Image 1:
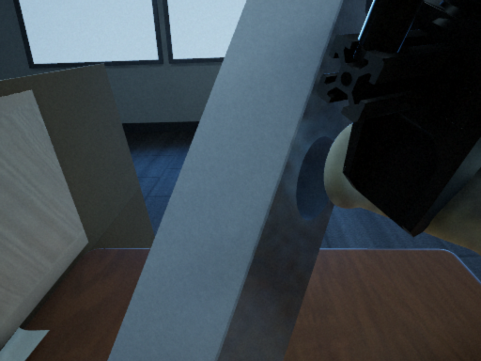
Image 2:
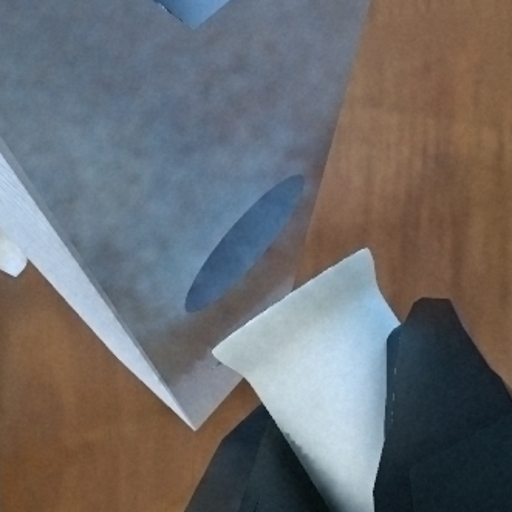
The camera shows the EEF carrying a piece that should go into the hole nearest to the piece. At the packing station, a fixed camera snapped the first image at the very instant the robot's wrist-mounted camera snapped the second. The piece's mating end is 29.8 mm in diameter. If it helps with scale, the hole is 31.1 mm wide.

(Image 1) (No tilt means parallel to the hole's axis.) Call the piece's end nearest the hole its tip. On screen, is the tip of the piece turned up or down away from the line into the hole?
up

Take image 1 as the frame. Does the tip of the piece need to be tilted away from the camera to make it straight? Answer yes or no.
no

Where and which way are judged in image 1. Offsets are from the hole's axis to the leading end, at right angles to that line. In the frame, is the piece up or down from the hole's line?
It's up from the line in the frame.

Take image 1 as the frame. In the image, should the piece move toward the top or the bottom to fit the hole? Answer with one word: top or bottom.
bottom

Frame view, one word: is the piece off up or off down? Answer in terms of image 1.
up

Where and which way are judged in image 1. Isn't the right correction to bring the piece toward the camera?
No

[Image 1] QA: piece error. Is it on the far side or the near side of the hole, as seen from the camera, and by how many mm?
Near side, 3 mm
